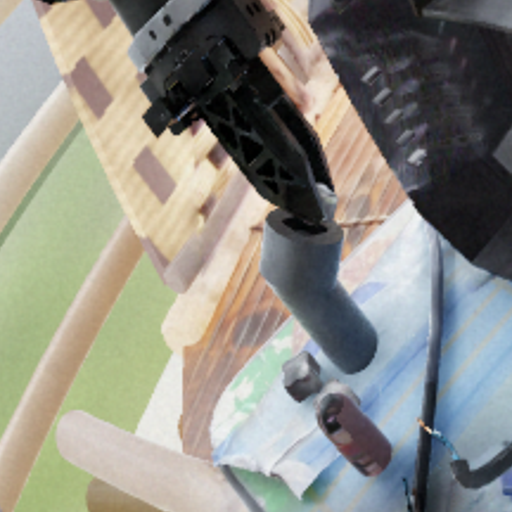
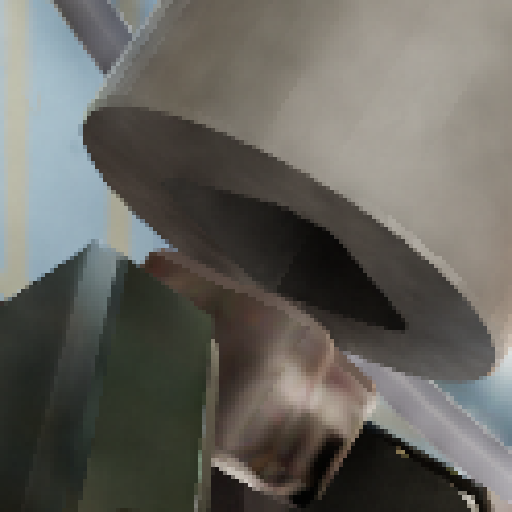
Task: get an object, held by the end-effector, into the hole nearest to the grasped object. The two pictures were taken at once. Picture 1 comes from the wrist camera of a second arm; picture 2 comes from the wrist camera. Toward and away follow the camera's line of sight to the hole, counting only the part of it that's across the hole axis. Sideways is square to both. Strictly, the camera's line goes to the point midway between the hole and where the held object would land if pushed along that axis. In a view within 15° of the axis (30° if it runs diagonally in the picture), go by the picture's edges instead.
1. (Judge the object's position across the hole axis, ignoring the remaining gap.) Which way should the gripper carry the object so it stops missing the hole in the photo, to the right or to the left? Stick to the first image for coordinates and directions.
It should carry it to the left.
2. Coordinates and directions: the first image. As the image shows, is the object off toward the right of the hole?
Yes
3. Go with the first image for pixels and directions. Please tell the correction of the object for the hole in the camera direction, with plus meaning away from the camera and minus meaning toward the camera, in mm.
-1.8 mm
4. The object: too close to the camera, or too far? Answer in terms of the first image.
Too far
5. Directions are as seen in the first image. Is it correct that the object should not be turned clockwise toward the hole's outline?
Yes
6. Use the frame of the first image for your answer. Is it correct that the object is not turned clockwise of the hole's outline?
No
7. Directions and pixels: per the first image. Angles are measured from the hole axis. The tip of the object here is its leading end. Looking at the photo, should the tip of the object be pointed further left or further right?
It should be pointed further right.
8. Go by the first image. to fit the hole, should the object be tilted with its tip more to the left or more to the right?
right
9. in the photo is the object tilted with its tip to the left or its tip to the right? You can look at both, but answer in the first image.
left
